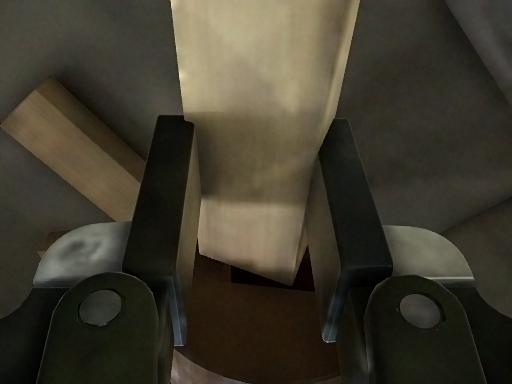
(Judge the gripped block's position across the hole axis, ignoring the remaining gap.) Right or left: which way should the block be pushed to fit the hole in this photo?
It should be pushed to the right.
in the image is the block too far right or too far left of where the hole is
too far left
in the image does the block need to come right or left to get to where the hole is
right
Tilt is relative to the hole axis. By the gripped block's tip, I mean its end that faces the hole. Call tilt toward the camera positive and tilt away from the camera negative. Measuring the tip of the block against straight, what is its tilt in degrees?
-13.9°
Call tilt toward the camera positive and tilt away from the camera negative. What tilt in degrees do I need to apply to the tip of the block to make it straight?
+13.9°
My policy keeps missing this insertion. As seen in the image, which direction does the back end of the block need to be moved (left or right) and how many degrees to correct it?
Left, 1.6 degrees
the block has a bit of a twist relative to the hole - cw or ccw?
cw
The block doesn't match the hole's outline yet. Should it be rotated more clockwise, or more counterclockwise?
It should be rotated more counterclockwise.
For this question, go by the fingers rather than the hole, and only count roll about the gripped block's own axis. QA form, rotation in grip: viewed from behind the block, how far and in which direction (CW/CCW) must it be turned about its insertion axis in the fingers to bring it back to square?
22.2° CCW
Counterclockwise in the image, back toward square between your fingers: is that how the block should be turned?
Yes
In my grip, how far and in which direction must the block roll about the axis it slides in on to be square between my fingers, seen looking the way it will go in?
22.2° counterclockwise
